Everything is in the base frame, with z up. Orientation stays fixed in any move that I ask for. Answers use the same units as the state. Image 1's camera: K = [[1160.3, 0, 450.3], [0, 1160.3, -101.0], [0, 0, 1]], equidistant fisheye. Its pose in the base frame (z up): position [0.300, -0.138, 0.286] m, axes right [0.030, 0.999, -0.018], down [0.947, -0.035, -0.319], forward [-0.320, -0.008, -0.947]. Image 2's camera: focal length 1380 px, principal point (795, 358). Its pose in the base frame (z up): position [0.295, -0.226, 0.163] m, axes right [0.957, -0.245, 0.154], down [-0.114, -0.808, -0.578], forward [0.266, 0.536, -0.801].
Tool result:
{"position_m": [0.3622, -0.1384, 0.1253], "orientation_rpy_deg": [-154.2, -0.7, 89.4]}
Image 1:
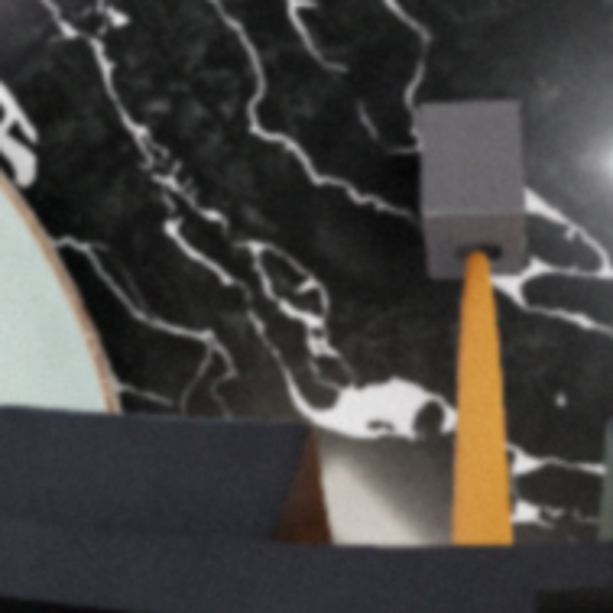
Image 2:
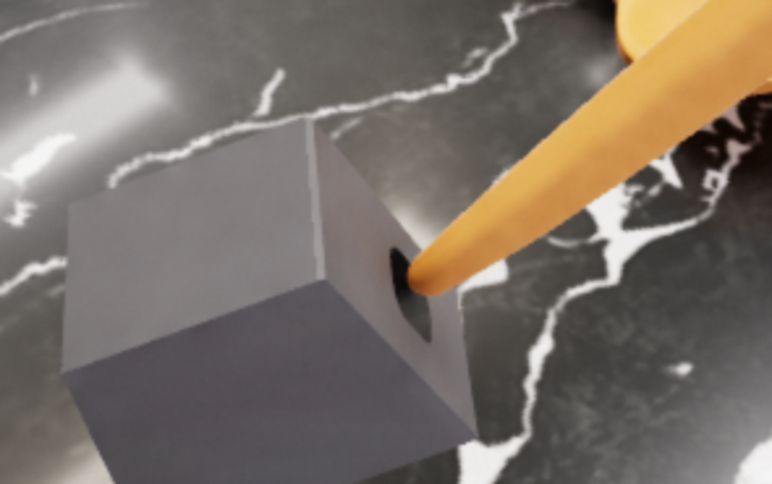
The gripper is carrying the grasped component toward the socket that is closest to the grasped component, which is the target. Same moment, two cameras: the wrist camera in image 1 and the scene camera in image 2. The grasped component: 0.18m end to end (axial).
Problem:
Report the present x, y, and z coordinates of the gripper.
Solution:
[0.3622, -0.1384, 0.1253]
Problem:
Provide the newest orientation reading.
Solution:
[-154.2, -0.7, 89.4]
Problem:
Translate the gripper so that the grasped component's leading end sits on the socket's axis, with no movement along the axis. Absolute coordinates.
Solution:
[0.3628, -0.1381, 0.1239]
